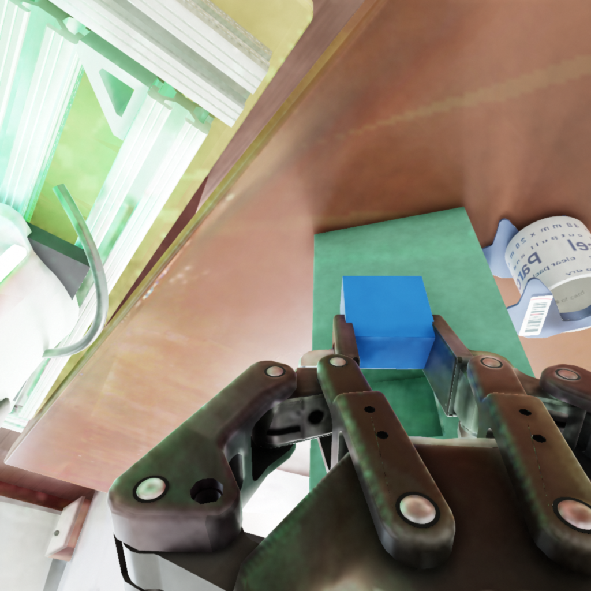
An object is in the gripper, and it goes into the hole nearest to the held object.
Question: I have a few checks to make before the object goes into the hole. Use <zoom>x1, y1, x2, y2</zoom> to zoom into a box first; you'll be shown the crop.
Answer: <zoom>280, 270, 520, 510</zoom>
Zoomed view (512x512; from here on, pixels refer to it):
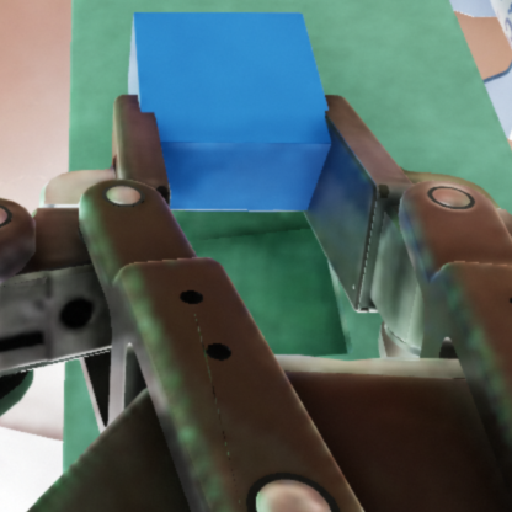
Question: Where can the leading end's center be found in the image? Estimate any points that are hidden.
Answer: (211,156)
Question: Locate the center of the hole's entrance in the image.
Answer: (240,275)
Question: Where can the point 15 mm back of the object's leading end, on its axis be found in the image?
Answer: (221,105)
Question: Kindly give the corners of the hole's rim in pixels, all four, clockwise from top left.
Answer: (145,209), (318,189), (353,353), (154,368)
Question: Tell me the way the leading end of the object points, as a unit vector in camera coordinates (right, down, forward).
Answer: [0.02, 0.71, 0.71]
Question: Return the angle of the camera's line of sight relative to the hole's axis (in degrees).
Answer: 30.7
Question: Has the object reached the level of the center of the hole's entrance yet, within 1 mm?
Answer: No
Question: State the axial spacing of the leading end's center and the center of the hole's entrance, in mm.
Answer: 22.6
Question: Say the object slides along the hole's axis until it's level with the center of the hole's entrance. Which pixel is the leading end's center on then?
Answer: (224,221)
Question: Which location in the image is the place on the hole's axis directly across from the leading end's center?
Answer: (228,211)
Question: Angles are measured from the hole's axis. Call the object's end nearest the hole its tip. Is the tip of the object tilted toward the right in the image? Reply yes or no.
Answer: no
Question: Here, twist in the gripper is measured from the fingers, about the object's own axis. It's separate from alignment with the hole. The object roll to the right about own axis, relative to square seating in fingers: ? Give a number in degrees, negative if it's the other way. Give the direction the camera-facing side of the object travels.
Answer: -0.2
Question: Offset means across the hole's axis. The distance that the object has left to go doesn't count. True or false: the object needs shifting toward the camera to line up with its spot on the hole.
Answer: True
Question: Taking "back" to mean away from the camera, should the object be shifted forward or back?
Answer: forward
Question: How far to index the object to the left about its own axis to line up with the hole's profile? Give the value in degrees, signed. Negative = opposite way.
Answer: 1.0
